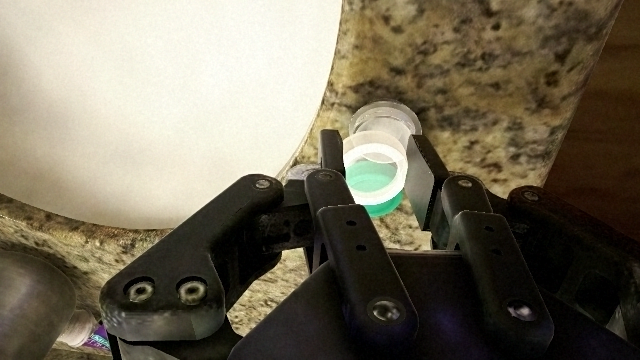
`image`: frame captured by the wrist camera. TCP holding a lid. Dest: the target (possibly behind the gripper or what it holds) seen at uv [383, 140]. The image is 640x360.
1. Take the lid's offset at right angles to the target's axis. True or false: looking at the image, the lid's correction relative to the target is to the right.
True

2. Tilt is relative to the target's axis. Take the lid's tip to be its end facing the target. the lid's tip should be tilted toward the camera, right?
yes

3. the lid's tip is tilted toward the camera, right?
no

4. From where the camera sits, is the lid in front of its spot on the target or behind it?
behind

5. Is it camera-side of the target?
No.

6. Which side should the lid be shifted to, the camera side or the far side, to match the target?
The camera side, 1 mm.

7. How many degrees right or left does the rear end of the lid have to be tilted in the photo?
11° left.

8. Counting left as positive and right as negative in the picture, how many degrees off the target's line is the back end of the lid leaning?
-11°

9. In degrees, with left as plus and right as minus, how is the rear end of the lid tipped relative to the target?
-11°
